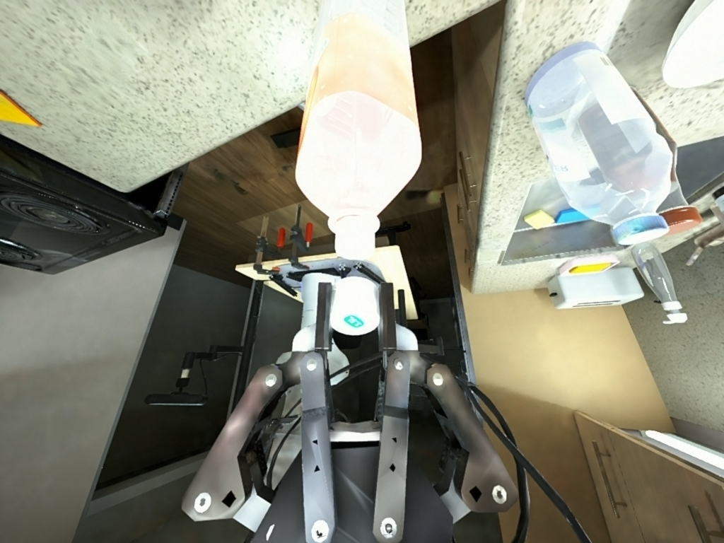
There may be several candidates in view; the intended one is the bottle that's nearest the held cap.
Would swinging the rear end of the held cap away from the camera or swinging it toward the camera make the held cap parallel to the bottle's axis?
Away
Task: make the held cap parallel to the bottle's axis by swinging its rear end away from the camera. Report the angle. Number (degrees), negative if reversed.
27
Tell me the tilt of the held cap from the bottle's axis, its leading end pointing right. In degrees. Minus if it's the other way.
0
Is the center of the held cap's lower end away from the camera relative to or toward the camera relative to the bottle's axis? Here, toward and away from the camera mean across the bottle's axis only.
Away
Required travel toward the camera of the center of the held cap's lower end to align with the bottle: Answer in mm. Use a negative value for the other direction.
15
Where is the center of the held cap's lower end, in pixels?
(354, 293)
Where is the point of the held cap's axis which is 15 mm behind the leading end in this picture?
(354, 312)
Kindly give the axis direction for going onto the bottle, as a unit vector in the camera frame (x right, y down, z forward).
[0.00, -0.93, 0.37]
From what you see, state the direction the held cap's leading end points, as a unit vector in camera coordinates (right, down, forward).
[-0.02, -0.66, 0.75]
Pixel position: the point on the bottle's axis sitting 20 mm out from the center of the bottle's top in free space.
(354, 281)
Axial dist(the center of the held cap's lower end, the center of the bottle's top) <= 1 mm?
No
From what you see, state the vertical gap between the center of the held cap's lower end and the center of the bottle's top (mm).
23
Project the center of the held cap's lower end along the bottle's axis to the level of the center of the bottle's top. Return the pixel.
(355, 261)
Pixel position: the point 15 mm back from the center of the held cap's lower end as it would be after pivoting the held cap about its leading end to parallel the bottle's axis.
(354, 317)
